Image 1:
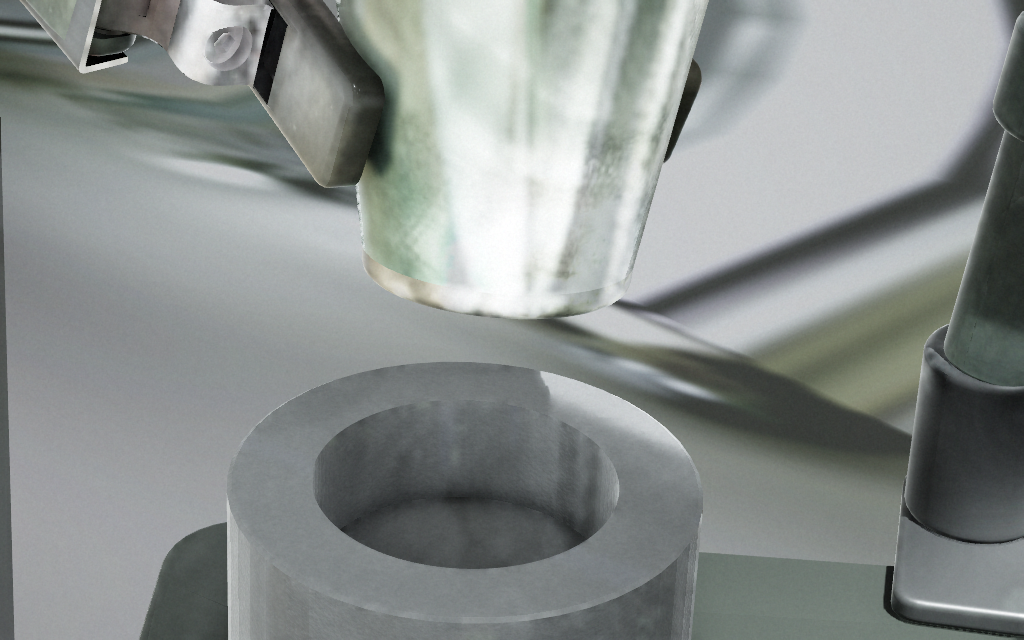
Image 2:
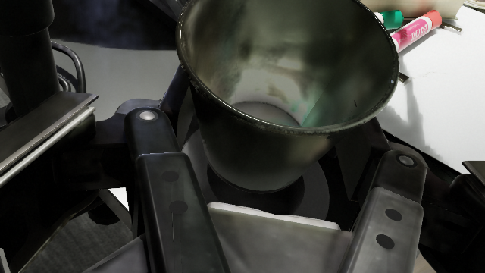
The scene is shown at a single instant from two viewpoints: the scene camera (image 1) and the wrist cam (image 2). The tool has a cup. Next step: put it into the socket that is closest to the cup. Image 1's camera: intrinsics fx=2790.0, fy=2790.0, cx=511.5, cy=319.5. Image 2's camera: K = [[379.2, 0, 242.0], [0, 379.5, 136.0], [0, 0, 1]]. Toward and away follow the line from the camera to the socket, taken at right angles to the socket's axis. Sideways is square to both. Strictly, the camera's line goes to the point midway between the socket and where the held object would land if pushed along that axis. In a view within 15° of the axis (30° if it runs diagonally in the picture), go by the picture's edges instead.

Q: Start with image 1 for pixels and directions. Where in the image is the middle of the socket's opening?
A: [465, 480]
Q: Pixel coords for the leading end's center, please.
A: [495, 278]
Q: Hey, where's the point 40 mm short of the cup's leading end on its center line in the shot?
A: [515, 55]
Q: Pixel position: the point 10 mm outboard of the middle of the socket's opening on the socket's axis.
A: [467, 432]
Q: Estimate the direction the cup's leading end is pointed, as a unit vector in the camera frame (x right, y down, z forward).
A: [-0.09, 0.94, 0.32]
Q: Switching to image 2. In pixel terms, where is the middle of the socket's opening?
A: [256, 175]
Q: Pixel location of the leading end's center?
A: [256, 146]
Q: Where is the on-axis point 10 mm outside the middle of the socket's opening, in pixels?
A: [263, 165]
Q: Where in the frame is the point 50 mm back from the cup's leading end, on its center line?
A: [280, 68]
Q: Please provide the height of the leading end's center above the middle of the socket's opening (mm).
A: 33.3 mm
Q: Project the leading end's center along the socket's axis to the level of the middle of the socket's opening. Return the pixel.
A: [236, 186]
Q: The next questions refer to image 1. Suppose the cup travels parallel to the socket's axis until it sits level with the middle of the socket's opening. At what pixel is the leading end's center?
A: [488, 439]
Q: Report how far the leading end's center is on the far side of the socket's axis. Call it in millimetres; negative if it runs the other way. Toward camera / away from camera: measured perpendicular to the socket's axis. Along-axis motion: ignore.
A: 13.8
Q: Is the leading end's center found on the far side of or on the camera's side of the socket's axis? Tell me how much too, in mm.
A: far side, 13.8 mm
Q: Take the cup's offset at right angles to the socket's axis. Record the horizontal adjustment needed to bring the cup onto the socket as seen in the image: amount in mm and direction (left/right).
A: 3.7 mm left
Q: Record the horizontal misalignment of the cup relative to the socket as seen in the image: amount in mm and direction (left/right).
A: 3.7 mm right
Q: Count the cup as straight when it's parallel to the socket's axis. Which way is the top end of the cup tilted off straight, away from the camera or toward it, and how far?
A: Away from the camera, 11.0 degrees
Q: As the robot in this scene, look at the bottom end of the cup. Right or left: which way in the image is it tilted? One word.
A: left
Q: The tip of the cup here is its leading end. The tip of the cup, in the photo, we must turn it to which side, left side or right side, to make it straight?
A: right
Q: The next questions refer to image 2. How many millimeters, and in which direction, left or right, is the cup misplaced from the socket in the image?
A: 7.0 mm, left
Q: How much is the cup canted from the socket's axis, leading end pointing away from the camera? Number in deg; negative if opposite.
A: 10.1
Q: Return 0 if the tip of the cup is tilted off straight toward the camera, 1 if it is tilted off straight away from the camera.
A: 1
